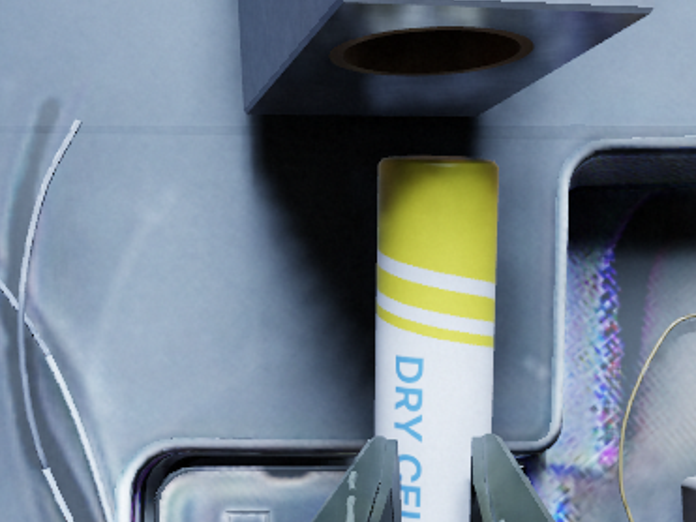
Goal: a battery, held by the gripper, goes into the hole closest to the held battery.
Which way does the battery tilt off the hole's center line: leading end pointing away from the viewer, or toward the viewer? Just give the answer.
Toward
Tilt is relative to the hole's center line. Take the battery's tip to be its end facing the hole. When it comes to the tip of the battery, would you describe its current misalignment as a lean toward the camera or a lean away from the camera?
Toward
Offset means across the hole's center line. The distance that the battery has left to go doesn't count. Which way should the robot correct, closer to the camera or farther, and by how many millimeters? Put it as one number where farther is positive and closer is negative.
-8 mm
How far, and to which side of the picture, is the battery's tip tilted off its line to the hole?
4° to the right
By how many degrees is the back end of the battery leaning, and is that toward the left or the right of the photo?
4°, toward the left.
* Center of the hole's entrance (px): [431, 53]
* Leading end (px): [438, 156]
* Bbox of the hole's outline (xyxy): [342, 29, 520, 73]
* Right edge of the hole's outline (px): [520, 48]
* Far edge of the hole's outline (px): [432, 72]
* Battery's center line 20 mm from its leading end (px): [435, 327]
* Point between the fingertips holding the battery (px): [431, 424]
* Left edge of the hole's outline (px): [342, 57]
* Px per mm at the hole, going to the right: 9.1
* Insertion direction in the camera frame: [-0.05, -1.00, 0.02]
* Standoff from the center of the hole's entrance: 10 mm
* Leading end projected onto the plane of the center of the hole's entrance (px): [434, 70]
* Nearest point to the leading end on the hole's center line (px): [436, 144]
